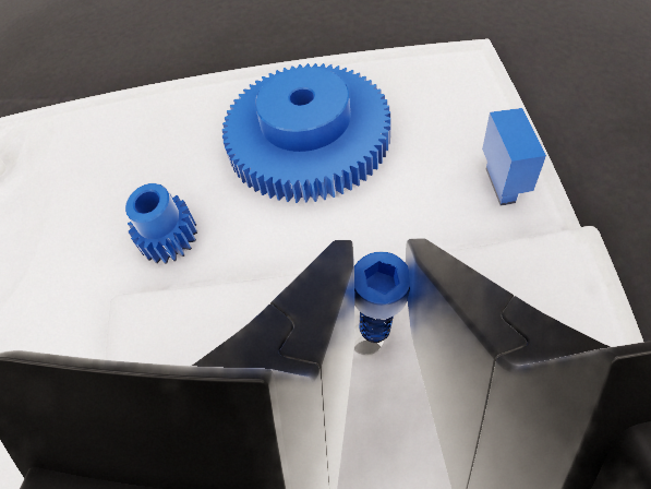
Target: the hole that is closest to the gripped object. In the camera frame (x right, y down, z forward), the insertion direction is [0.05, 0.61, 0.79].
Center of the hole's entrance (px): [366, 338]
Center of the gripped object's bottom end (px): [374, 328]
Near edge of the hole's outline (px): [367, 354]
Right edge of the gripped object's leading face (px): [390, 327]
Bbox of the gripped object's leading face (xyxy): [359, 313, 390, 342]
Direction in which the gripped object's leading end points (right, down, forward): [-0.02, 0.62, 0.78]
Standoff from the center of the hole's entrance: 7 mm
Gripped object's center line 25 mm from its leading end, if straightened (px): [372, 284]
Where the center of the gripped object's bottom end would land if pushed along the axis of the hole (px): [375, 338]
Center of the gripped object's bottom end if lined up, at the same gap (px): [365, 328]
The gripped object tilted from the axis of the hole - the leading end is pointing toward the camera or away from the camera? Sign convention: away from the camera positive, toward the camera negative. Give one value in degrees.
0
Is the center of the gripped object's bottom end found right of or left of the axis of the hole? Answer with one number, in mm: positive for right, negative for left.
2
